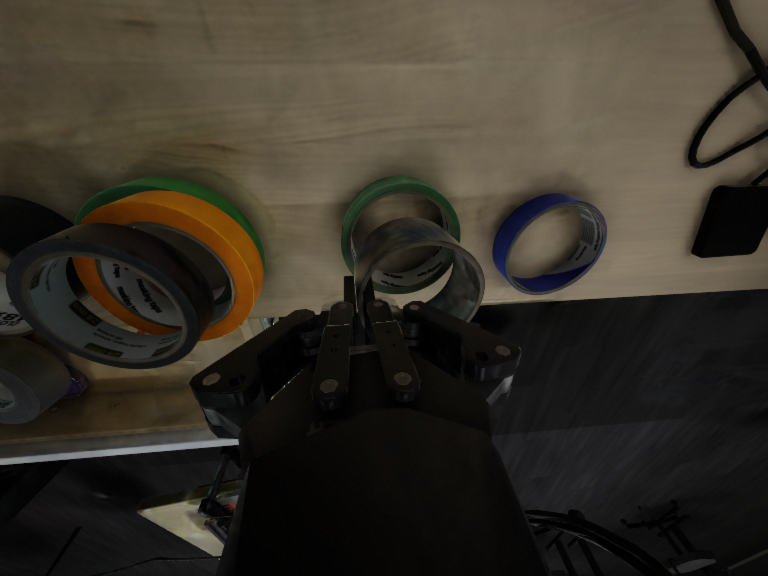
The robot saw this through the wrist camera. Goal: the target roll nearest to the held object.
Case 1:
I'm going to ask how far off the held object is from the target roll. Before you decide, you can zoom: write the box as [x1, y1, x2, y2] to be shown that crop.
[270, 140, 530, 400]
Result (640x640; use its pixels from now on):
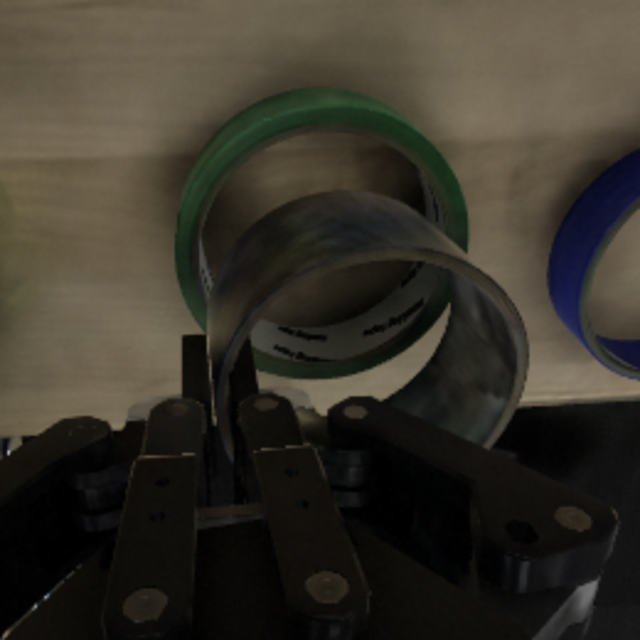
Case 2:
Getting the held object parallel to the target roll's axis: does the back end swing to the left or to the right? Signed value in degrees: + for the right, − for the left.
-4
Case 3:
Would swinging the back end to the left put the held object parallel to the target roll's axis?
yes
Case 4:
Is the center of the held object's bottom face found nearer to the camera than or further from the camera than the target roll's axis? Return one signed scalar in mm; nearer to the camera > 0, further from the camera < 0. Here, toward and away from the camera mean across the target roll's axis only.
-16.1
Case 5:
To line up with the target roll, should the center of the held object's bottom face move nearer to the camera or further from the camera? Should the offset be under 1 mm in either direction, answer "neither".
nearer
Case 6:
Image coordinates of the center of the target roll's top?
(323,259)
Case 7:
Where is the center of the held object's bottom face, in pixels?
(332,315)
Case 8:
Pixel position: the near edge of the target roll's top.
(276,113)
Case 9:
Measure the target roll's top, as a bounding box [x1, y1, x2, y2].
[175, 104, 467, 380]
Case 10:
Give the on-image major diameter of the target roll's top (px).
300
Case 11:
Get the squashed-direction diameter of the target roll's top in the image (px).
271
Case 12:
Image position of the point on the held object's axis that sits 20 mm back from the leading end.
(347,345)
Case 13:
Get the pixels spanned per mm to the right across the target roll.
3.3
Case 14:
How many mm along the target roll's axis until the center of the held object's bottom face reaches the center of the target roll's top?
6.7 mm
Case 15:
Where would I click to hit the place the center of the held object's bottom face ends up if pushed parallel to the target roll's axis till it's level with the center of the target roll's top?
(329,305)
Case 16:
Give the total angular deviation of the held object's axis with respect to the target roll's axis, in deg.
4
